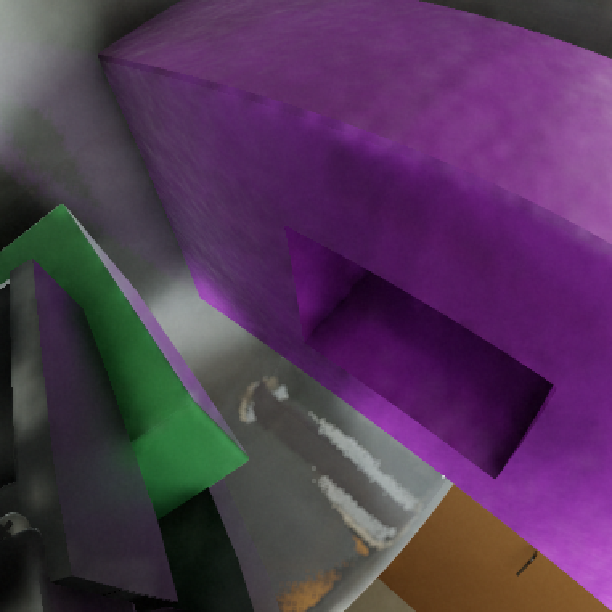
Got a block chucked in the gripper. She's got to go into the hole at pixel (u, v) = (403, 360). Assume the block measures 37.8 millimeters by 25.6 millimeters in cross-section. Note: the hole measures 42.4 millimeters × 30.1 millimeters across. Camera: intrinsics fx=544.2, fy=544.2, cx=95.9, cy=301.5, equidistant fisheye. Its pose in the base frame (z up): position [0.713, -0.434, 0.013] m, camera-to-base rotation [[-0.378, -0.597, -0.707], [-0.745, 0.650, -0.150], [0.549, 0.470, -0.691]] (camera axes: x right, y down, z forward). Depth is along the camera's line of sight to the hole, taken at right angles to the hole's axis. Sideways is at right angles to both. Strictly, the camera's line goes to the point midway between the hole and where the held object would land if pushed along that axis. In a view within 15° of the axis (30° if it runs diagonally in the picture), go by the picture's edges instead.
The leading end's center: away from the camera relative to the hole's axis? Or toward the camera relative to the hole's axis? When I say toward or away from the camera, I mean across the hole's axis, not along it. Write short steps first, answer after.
Leading end at (156, 328), hole at (403, 360)
Gap along the axis ≈ 22.4 mm
Pushed straight in, it lands at (263, 229)
Its miss has a component of 4.3 px away from the camera
Scale that way ≈ 3.16 px/mm
Offset = 4.3 / 3.16 = 1.4 mm
Final answer: away
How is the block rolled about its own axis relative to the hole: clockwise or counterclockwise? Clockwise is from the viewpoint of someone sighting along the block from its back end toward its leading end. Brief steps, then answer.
Across its leading end, its midline runs from (102, 249) to (227, 435)
Matched to the hole, that would run from (104, 252) to (225, 433)
So it's rolled about 2° clockwise
Final answer: clockwise
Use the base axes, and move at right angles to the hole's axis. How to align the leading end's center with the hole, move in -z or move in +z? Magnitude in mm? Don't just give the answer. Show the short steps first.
Move down in the image ≈ 28.3 mm, along [-0.45, 0.00, 0.89]
Move away from the camera ≈ -1.4 mm, along [-0.89, 0.00, -0.45]
z: 28.3 × 0.89 + -1.4 × -0.45 = 25.8 mm
Final answer: +z, 25.8 mm
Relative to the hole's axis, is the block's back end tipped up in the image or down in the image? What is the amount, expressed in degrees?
up, 8°
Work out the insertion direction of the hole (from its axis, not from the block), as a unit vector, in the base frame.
[0.00, -1.00, 0.00]
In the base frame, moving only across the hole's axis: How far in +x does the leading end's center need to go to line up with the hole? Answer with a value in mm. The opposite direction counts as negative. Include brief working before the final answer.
Move down in the image ≈ 28.3 mm, along [-0.45, 0.00, 0.89]
Move away from the camera ≈ -1.4 mm, along [-0.89, 0.00, -0.45]
x: 28.3 × -0.45 + -1.4 × -0.89 = -11.5 mm
Final answer: -11.5
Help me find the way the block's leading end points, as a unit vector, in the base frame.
[0.14, -0.96, 0.23]
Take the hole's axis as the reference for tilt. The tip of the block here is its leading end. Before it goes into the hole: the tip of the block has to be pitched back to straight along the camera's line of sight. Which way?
Away from the lens
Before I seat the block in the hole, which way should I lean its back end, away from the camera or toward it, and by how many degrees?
Toward the camera, by 13 degrees.
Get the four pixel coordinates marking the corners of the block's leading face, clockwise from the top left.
(61, 201), (135, 289), (251, 459), (192, 399)
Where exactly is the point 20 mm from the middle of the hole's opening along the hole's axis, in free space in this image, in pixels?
(314, 463)
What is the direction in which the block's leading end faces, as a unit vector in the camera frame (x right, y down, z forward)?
[0.79, -0.60, -0.12]
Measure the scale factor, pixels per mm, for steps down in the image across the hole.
6.7
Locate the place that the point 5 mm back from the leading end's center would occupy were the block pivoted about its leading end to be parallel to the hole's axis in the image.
(129, 353)
